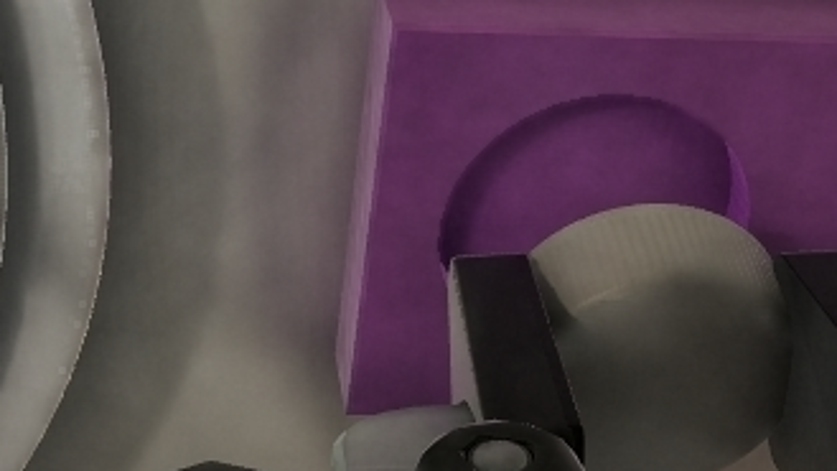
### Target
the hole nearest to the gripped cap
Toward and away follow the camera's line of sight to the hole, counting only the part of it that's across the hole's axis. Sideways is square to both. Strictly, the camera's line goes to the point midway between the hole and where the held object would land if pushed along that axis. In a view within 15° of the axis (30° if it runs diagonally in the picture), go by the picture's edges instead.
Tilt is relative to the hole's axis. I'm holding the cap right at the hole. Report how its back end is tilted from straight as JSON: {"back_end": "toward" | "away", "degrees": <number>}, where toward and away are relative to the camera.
{"back_end": "away", "degrees": 3}
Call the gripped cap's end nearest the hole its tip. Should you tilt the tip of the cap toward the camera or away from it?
away
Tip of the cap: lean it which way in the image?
Left
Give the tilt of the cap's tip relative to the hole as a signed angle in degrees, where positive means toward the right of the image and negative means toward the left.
+3°
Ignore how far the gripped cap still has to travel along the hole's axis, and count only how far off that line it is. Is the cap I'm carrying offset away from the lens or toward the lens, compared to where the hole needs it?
It's offset toward the lens.
